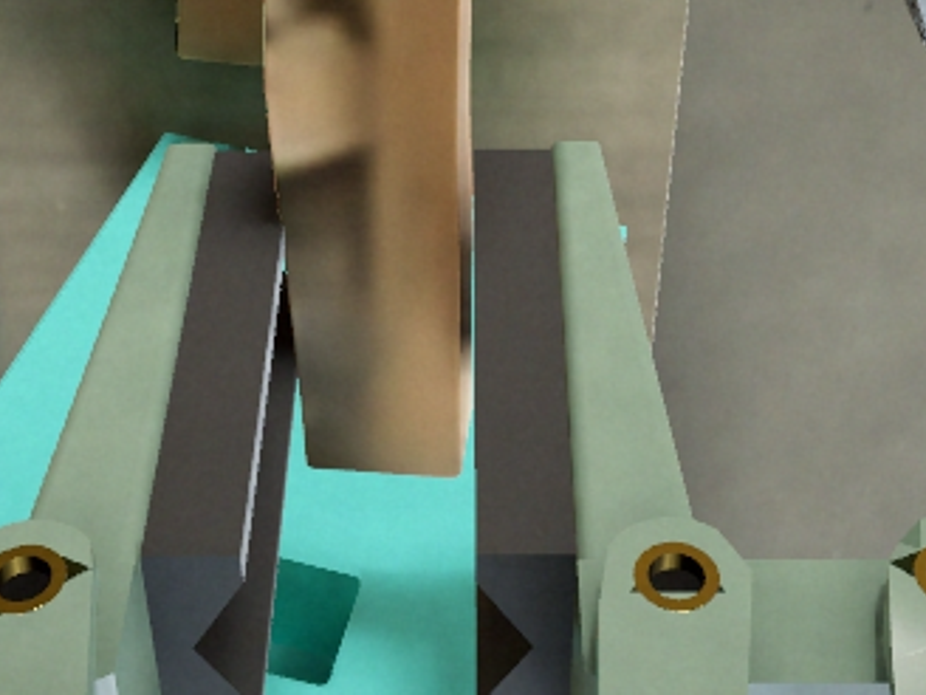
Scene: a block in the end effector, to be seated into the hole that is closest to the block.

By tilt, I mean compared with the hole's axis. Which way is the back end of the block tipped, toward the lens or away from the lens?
Toward the lens
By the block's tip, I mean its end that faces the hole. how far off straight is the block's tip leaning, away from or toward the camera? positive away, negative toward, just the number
+3°
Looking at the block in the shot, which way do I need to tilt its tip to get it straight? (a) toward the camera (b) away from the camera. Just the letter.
a
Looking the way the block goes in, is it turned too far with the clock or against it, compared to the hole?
Against it
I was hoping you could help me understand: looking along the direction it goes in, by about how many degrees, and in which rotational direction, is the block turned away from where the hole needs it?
4° counterclockwise
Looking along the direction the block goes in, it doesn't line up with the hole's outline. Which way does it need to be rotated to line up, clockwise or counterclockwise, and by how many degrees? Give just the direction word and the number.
clockwise 4
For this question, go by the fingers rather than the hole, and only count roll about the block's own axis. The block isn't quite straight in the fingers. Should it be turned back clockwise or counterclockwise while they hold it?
It should be turned back counterclockwise, 8 degrees.
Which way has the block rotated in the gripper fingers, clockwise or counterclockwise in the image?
Clockwise
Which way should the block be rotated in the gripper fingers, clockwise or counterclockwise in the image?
Counterclockwise
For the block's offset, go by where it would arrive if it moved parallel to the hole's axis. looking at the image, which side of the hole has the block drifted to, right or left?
right
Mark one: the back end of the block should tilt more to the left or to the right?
right
